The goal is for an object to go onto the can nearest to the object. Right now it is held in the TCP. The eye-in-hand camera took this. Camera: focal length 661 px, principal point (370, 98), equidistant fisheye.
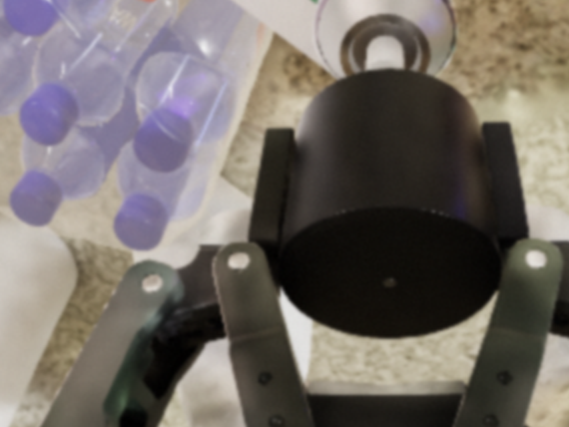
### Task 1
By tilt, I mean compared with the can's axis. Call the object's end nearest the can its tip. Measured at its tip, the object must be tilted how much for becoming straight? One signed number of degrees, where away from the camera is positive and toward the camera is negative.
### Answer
+8°
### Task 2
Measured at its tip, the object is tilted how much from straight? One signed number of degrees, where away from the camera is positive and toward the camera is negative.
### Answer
-8°
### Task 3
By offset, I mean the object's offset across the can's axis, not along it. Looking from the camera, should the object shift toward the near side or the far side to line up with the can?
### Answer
Near side
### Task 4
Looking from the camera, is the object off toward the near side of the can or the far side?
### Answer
Far side
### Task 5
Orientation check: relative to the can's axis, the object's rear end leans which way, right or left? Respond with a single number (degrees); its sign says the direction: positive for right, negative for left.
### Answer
0
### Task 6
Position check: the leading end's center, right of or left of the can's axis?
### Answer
Right
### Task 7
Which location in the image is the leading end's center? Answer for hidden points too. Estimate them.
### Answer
(389, 143)
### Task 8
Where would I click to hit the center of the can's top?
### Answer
(384, 76)
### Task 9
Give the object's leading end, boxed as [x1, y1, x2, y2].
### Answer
[297, 68, 481, 205]
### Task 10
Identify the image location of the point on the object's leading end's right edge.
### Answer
(481, 143)
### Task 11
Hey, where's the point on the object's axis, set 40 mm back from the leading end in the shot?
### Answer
(389, 257)
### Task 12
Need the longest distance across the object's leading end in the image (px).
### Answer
185 px
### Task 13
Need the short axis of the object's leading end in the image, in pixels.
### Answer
137 px
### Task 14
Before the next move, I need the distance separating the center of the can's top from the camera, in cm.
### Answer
20.5 cm
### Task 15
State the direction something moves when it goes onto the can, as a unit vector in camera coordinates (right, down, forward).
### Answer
[0.03, -0.50, 0.87]
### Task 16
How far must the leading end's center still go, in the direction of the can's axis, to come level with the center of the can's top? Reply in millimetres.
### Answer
28.1 mm
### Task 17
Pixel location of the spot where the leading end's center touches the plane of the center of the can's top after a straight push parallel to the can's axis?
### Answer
(389, 93)
